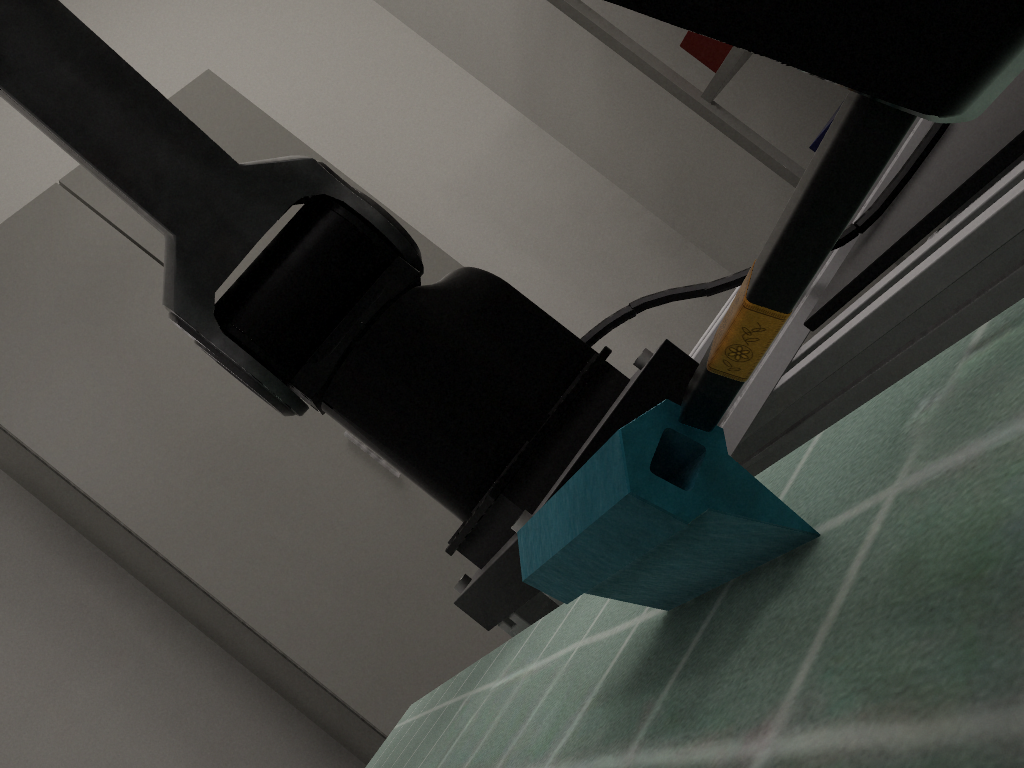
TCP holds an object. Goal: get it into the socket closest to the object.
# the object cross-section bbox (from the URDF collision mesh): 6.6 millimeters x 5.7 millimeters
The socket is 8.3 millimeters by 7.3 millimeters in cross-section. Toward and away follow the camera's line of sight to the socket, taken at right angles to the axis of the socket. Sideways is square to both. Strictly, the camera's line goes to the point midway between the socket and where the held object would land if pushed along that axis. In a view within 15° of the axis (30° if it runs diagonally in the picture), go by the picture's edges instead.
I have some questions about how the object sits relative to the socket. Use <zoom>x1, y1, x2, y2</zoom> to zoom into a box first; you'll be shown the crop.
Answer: <zoom>600, 270, 850, 520</zoom>
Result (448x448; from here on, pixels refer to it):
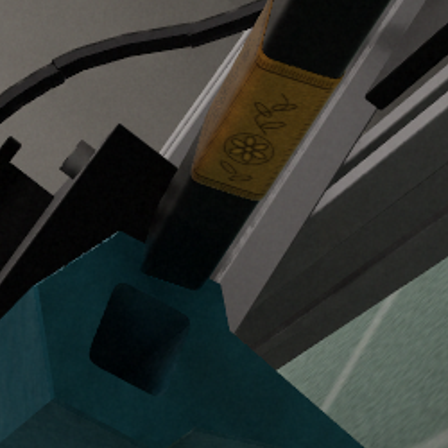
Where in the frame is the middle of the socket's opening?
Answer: (140, 339)
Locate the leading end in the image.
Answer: (176, 252)
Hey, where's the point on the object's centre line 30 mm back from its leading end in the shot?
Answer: (283, 73)
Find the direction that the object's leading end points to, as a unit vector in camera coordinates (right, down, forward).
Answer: [-0.07, 0.42, 0.90]
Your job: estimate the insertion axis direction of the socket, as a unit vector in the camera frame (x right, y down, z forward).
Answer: [-0.26, 0.40, 0.88]
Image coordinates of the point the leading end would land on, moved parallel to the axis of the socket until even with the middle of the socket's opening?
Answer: (154, 272)
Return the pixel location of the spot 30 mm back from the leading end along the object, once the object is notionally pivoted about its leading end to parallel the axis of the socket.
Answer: (365, 85)
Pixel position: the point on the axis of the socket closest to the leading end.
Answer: (162, 321)
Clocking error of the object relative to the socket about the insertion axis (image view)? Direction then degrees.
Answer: CCW 6 deg
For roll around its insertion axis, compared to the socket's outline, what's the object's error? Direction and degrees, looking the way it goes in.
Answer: Counterclockwise 6°
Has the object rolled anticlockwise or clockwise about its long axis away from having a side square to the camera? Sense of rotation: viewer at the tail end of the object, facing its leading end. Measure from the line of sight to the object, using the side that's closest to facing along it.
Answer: Anticlockwise
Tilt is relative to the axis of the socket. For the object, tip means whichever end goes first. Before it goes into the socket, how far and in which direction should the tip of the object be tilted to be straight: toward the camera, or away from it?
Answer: 8° toward the camera
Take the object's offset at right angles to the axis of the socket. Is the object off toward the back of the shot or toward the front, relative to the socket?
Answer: Toward the back
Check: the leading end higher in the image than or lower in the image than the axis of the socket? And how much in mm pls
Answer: Higher, 3.5 mm
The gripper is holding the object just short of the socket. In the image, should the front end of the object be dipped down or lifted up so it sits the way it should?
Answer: up
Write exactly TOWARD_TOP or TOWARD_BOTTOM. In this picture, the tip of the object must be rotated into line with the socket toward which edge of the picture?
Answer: TOWARD_TOP
